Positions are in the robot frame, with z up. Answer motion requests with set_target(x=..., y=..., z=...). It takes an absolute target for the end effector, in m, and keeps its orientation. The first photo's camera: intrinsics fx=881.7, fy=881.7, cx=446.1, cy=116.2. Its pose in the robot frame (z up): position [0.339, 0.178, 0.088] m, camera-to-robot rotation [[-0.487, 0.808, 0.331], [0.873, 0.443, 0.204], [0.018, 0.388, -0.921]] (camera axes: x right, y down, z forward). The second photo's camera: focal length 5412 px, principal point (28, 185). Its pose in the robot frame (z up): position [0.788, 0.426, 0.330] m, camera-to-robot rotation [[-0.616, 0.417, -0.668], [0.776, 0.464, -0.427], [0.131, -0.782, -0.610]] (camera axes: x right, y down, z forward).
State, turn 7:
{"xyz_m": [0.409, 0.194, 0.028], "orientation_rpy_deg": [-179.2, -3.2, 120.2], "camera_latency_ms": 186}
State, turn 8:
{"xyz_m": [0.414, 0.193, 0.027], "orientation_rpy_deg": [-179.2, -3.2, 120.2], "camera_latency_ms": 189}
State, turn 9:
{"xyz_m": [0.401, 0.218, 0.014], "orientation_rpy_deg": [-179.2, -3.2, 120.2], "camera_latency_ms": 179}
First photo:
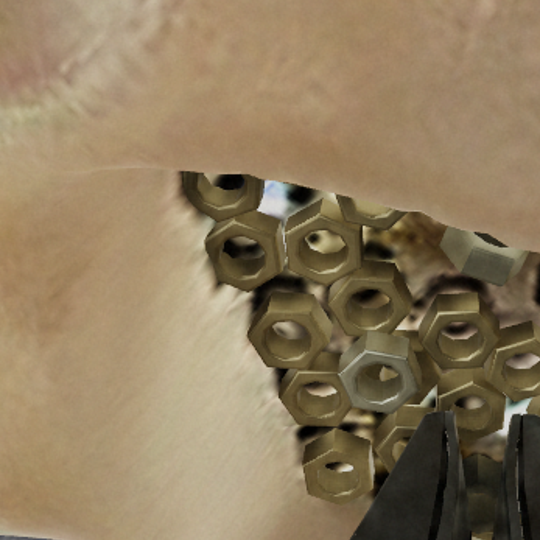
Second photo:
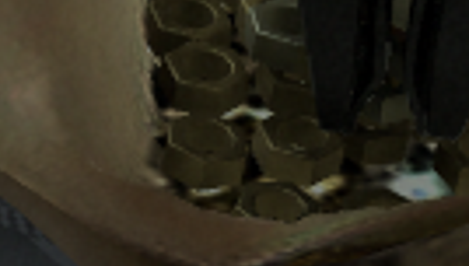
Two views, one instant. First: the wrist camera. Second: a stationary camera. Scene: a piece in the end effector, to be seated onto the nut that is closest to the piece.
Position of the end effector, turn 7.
[0.409, 0.194, 0.028]
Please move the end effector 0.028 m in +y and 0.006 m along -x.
set_target(x=0.395, y=0.246, z=0.014)
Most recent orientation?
[-179.2, -3.2, 120.2]
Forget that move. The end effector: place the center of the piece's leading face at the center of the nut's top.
set_target(x=0.397, y=0.215, z=0.008)
